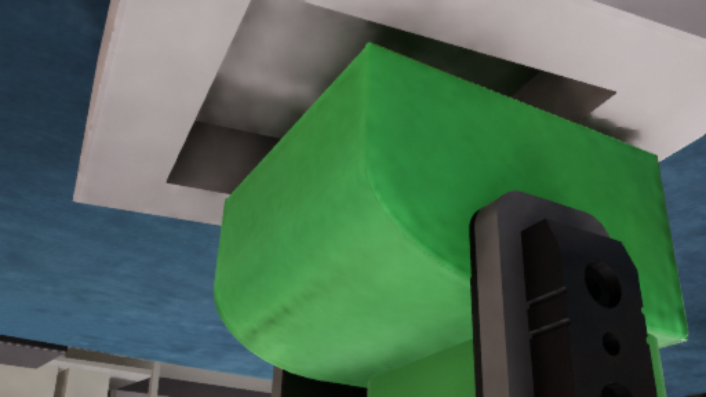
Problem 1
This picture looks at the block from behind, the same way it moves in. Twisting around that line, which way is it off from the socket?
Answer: Clockwise.
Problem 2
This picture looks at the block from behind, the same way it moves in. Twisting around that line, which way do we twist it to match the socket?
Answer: Counterclockwise.
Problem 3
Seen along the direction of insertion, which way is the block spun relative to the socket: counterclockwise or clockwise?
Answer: It's spun clockwise.
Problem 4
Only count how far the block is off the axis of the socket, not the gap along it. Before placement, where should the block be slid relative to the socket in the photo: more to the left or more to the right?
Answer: It should be slid more to the left.
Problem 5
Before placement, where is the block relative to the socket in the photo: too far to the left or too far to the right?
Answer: It's too far to the right.
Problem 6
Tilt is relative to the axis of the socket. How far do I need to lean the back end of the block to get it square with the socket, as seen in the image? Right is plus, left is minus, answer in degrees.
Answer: 2°
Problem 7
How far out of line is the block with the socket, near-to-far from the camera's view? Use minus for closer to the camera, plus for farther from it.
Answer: +9.7 mm
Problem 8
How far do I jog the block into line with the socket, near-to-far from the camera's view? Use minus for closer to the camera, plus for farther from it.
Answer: -9.7 mm
